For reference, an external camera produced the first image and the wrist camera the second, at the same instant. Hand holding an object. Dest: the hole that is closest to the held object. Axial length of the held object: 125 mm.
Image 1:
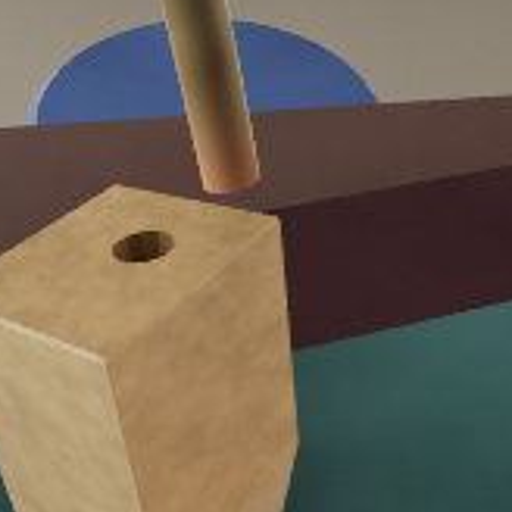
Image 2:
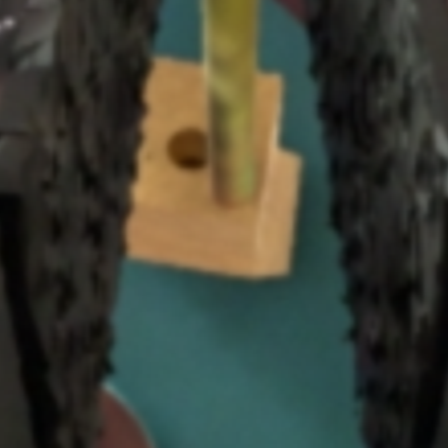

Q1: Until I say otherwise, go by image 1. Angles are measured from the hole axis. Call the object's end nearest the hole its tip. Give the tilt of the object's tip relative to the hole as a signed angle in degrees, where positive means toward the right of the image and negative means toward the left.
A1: +4.5°
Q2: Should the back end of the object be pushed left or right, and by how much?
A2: Right, 4.5°
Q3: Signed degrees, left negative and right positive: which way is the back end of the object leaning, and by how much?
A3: -4.5°
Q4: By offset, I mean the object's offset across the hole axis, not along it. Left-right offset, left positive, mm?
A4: -10 mm
